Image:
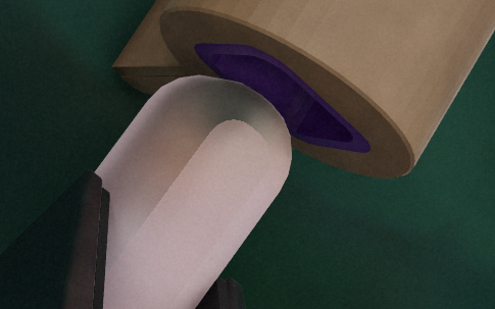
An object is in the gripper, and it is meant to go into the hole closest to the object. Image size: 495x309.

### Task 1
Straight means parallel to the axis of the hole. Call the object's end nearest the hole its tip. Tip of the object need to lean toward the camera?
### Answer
No

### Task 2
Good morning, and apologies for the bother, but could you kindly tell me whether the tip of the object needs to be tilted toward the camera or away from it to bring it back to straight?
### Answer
Away

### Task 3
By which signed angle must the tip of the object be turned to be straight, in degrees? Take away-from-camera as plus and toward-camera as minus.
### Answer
+5°

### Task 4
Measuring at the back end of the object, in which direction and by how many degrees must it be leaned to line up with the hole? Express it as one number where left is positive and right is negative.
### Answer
-4°

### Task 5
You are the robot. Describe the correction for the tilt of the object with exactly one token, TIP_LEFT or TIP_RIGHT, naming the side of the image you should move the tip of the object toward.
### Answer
TIP_LEFT

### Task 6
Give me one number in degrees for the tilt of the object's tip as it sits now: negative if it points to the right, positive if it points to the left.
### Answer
-4°

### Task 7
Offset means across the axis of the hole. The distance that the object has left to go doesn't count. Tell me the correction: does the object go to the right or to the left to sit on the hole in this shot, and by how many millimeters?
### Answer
To the right, 5.8 millimeters

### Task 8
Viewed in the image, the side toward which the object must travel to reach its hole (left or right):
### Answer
Right
